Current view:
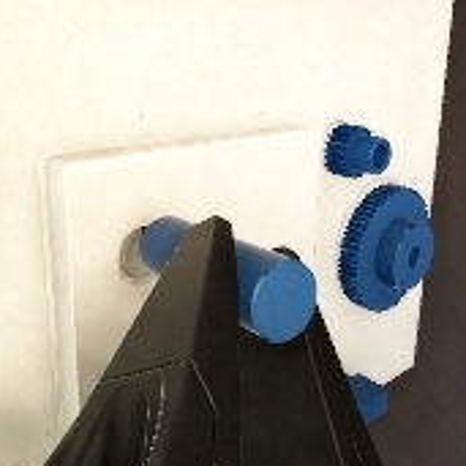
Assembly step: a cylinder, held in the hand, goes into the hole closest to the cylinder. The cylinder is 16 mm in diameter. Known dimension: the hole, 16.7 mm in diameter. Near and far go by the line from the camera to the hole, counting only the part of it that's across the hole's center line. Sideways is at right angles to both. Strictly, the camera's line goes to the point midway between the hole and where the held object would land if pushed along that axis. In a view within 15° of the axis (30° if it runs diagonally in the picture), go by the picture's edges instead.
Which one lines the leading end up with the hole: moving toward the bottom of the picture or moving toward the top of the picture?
Down
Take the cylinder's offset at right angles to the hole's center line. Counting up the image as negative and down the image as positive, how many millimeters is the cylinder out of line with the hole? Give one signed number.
-4.8 mm
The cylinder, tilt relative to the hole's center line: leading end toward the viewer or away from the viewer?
Away
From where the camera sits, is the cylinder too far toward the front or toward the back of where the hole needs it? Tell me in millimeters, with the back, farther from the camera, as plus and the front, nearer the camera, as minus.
-11.2 mm
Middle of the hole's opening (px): x=143, y=253
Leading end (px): x=166, y=245
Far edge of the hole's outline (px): x=162, y=262
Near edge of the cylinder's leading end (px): x=142, y=232
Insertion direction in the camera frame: [-0.61, -0.19, 0.76]
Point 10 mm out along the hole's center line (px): x=162, y=262
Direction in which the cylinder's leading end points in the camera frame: [-0.50, -0.12, 0.85]
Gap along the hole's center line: 21.4 mm
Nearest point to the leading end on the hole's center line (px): x=186, y=275
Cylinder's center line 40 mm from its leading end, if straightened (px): x=277, y=298
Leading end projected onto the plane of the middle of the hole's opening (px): x=124, y=225
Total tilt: 9°
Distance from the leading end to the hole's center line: 12.2 mm
